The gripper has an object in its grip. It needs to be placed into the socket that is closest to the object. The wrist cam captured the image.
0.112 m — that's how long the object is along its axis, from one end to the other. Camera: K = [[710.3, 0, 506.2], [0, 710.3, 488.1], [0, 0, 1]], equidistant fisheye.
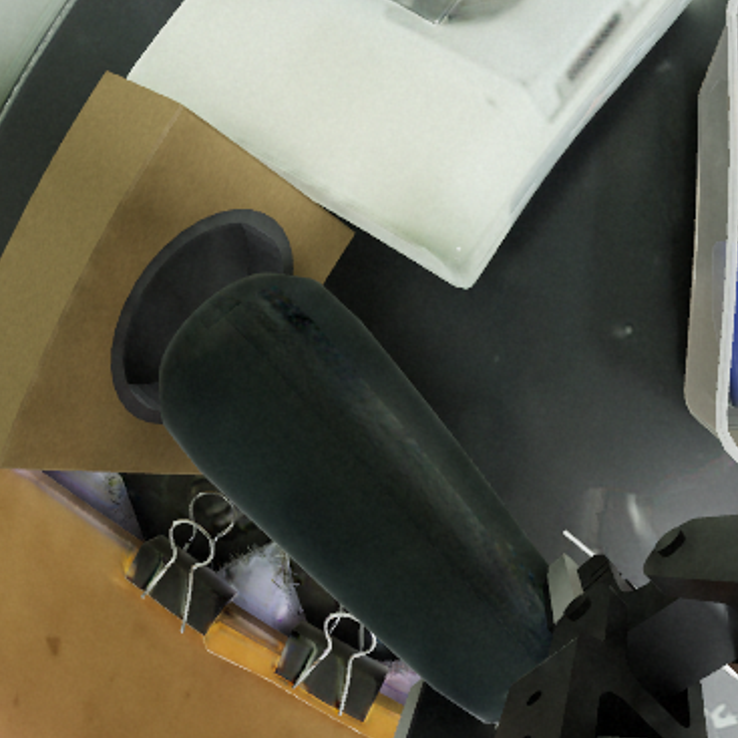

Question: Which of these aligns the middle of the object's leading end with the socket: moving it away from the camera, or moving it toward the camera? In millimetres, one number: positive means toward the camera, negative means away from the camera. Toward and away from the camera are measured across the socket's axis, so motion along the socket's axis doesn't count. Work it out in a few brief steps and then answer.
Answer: Leading end at [224, 334], socket at [208, 321]
Gap along the axis ≈ 6.9 mm
Pushed straight in, it lands at [207, 322]
Its miss has a component of 0.2 px toward the camera
Scale that way ≈ 2.41 px/mm
Offset = 0.2 / 2.41 = 0.1 mm
Answer: -0.1
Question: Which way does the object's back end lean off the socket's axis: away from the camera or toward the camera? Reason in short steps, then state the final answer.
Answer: If it were straight, the object would be seen about 53° from end-on
It's seen about 62° from end-on
Its back end leans 62 - 53 = 9° away from the camera, so its leading end points toward the camera
Answer: Away
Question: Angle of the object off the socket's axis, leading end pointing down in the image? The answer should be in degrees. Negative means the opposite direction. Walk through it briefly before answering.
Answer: Leading end at [224, 334]
50 mm back along its center line: [355, 482]
If it were straight, that would be at [375, 443]
The difference has a component of 44.0 px down in the image
At about 4.5 px/mm, that's 44.0 / 4.5 = 9.8 mm
Its back end leans asin(9.8 / 50) = 11° that way, so its leading end points up in the image
Answer: -11
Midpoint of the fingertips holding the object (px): [517, 661]
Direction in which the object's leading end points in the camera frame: [-0.69, -0.72, 0.05]
